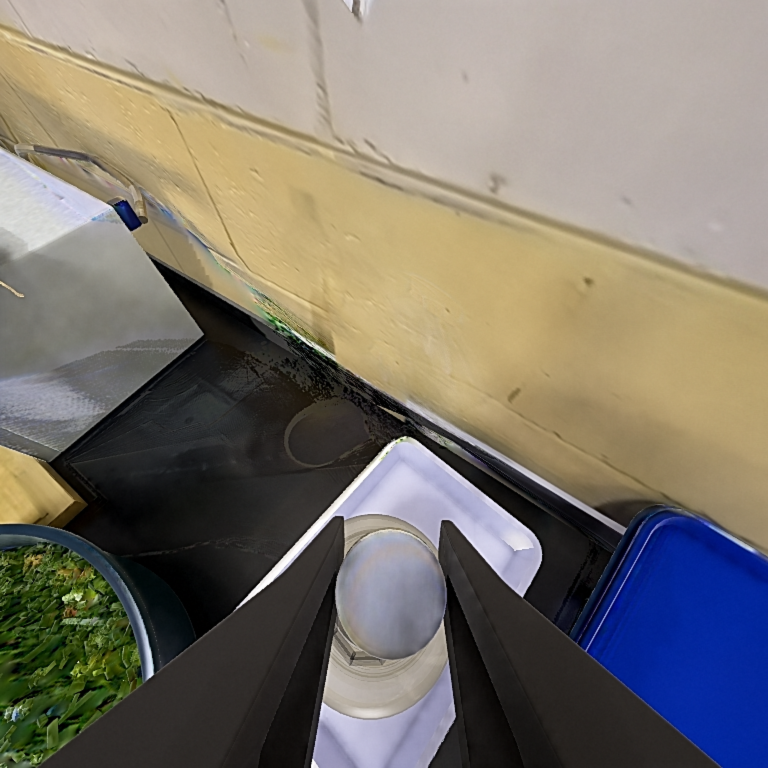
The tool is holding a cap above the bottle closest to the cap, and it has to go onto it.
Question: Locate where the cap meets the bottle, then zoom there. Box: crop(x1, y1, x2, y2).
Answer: crop(270, 480, 490, 700)
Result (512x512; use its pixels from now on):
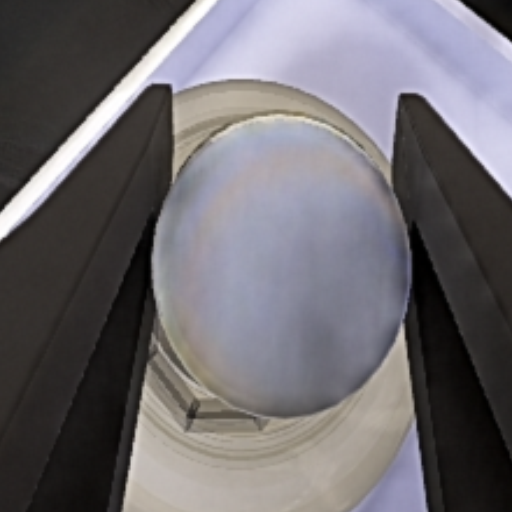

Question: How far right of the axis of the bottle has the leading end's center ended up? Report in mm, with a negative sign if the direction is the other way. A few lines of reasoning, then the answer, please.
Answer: Leading end at (280, 243), bottle at (224, 320)
Gap along the axis ≈ 8.3 mm
Pushed straight on, it lands at (278, 242)
Its miss has a component of 53.5 px right
Scale that way ≈ 7.14 px/mm
Offset = 53.5 / 7.14 = 7.5 mm
=> +7.5

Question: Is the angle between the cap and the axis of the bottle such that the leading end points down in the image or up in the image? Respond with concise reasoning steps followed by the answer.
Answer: Leading end at (280, 243)
10 mm back along its center line: (280, 250)
If it were straight, that would be at (282, 243)
The difference has a component of 6.9 px down in the image
At about 9.56 px/mm, that's 6.9 / 9.56 = 0.7 mm
Its rear end leans asin(0.7 / 10) = 4° that way, so its leading end points up in the image
=> Up

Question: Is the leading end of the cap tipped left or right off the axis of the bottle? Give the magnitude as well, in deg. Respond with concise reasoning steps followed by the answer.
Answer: Leading end at (280, 243)
10 mm back along its center line: (280, 250)
If it were straight, that would be at (282, 243)
The difference has a component of 1.5 px left
At about 8.16 px/mm, that's 1.5 / 8.16 = 0.2 mm
Its rear end leans asin(0.2 / 10) = 1° that way, so its leading end points right
=> 1 degree right

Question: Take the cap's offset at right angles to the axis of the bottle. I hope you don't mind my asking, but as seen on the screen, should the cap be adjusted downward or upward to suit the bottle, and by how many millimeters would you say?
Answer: Downward, 9.1 mm
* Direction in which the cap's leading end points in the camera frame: [0.01, 0.45, 0.89]
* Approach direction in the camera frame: [-0.01, 0.51, 0.86]
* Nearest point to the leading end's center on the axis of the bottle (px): (222, 326)
